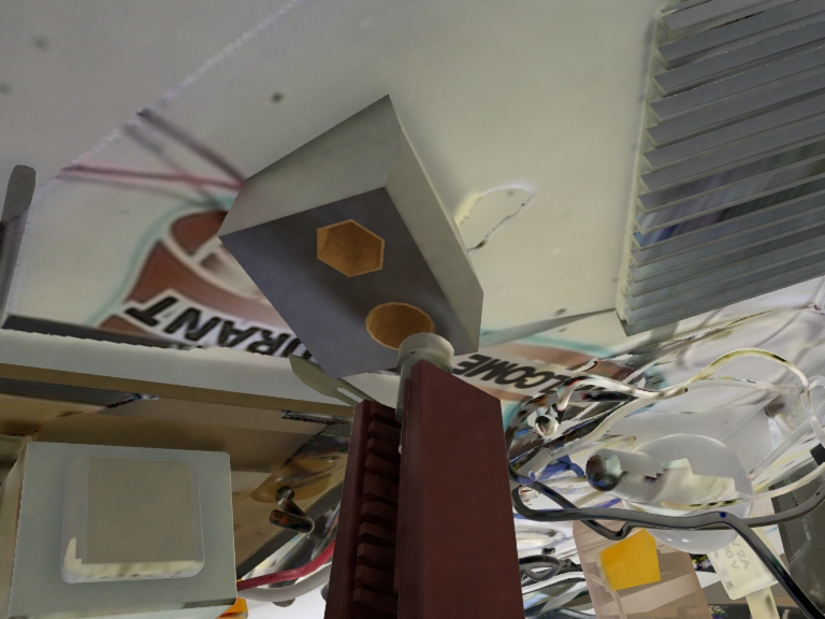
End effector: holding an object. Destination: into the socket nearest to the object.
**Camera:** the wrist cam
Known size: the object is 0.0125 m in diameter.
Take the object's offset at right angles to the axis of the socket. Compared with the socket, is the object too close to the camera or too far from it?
Too far
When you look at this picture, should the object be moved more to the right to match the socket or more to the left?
left
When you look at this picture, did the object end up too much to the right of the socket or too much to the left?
right
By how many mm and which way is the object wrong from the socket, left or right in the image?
6.9 mm right
